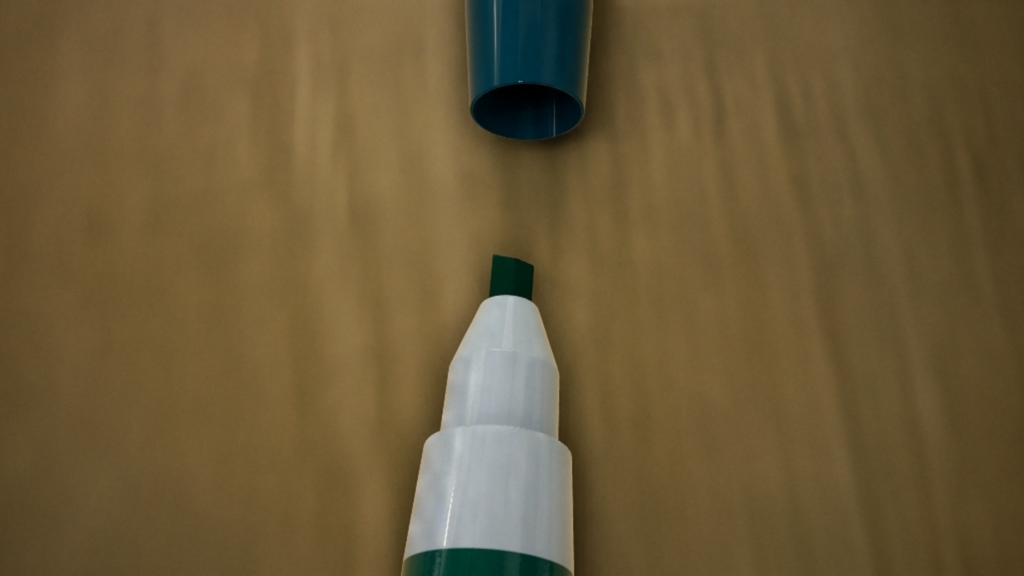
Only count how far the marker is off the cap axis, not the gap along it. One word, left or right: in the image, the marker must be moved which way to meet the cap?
right

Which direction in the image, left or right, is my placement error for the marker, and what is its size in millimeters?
Left, 1.8 mm

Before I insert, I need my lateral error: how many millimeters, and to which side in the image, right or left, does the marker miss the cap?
1.8 mm, left

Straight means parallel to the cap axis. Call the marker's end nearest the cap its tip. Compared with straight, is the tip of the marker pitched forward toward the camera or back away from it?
The tip is pitched back away from the camera.

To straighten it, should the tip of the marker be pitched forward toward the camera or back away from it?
The tip should be pitched forward toward the camera.

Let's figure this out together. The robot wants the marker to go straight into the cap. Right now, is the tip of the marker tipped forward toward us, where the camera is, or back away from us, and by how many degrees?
Back away from us, 6 degrees.

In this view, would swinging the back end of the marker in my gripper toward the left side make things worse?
Yes

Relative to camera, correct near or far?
Near

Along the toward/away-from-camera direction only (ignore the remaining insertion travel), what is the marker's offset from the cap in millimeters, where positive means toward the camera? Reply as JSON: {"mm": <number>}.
{"mm": -0.9}
